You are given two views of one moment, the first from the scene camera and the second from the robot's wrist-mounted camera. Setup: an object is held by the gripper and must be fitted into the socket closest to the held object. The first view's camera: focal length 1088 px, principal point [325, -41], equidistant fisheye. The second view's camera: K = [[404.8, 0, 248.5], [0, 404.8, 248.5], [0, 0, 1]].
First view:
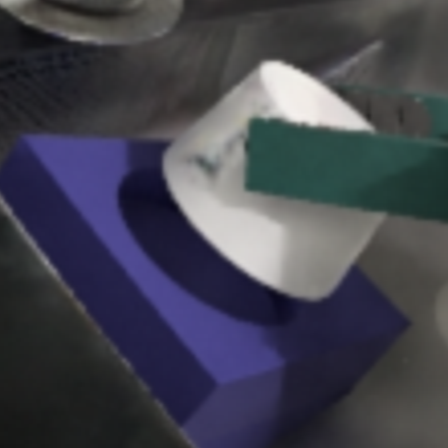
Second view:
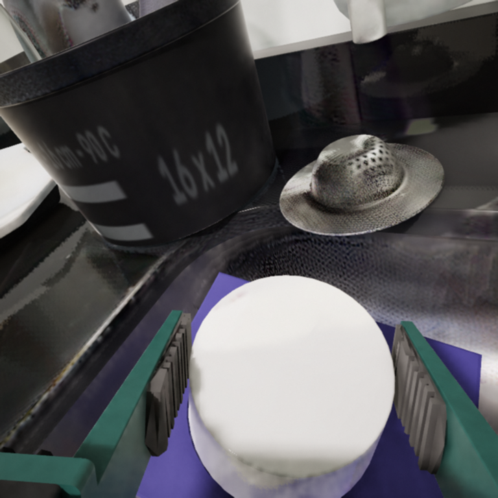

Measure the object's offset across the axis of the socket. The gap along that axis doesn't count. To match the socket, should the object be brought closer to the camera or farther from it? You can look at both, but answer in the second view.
Farther
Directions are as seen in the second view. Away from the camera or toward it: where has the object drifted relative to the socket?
Toward it
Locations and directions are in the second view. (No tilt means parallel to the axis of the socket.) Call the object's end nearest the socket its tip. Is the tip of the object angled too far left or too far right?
Too far left
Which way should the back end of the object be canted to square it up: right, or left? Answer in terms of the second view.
It should be canted left.
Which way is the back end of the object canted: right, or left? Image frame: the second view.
It's canted right.
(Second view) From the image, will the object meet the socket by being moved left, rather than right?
Yes
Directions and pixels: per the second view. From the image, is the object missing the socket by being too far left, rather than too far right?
No
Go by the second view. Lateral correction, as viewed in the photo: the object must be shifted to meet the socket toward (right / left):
Left
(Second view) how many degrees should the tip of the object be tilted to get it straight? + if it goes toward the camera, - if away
+3°
